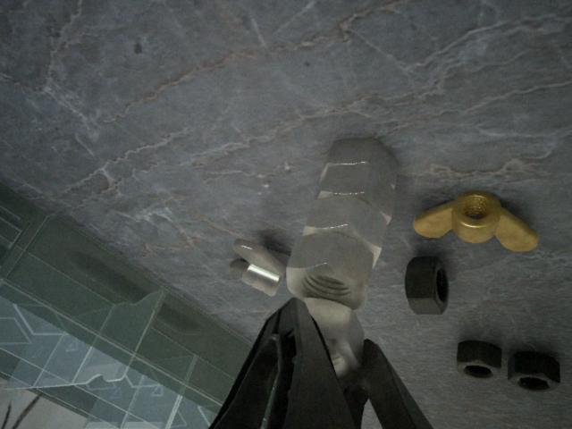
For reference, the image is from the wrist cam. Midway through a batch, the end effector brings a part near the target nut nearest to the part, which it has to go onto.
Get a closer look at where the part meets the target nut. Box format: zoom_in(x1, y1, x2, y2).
zoom_in(250, 230, 420, 400)
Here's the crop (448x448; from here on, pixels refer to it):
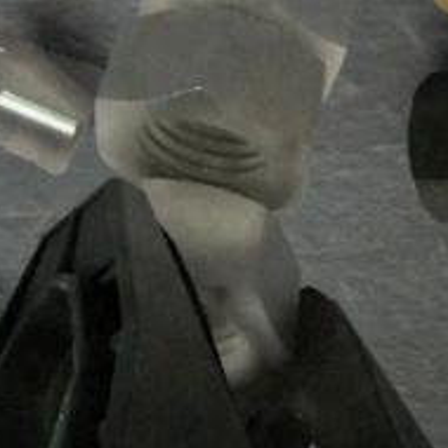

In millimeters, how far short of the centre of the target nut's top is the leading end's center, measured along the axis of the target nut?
3.7 mm

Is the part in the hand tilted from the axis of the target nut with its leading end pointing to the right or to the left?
left

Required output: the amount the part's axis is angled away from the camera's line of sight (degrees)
57°

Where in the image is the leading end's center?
(188, 239)

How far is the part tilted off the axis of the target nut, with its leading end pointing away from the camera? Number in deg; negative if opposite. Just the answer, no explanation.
8

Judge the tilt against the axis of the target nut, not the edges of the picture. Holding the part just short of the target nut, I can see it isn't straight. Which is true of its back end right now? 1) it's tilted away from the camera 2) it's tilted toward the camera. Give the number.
2

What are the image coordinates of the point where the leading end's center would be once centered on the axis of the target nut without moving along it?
(191, 192)

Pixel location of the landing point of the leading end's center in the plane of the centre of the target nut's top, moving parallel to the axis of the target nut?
(195, 211)

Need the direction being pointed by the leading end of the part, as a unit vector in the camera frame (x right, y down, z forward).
[0.19, -0.70, 0.69]

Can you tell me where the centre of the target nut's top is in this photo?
(198, 163)

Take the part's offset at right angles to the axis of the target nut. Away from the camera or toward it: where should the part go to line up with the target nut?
Toward it

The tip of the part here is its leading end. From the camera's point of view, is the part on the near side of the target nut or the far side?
The far side.

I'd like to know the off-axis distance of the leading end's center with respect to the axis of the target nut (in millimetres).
11.5 mm
